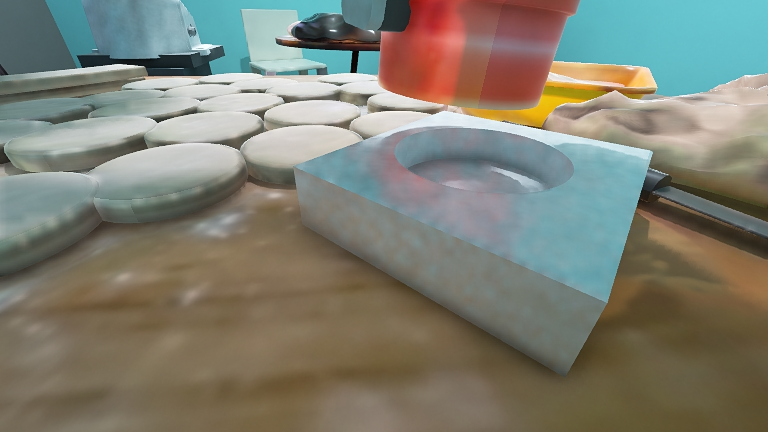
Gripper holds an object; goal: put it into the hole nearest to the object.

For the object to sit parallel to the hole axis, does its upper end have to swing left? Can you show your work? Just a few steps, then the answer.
Bottom at (455, 90)
30 mm back along its center line: (472, 3)
If it were straight, that would be at (466, 3)
The difference has a component of 6.4 px right
At about 2.79 px/mm, that's 6.4 / 2.79 = 2.3 mm
Its upper end leans asin(2.3 / 30) = 4° that way, so its bottom points left
Answer: yes
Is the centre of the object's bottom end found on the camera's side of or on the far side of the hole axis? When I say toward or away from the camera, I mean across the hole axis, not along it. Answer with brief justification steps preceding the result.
Bottom at (455, 90), hole at (479, 153)
Gap along the axis ≈ 21.2 mm
Pushed straight in, it lands at (449, 139)
Its miss has a component of 10.6 px away from the camera
Scale that way ≈ 0.78 px/mm
Offset = 10.6 / 0.78 = 13.6 mm
Answer: far side
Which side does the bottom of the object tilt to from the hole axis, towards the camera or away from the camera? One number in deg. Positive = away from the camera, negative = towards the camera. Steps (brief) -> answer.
If it were straight, the object would be seen about 80° from end-on
It's seen about 81° from end-on
Its upper end leans 81 - 80 = 1° away from the camera, so its bottom points towards the camera
Answer: -1
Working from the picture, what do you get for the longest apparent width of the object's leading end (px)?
162
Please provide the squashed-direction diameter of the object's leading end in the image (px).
26
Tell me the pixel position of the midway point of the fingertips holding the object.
(396, 34)
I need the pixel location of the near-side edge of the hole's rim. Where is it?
(477, 191)
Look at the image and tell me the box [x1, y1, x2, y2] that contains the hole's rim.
[394, 127, 574, 193]
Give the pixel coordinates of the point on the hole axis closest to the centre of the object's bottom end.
(488, 99)
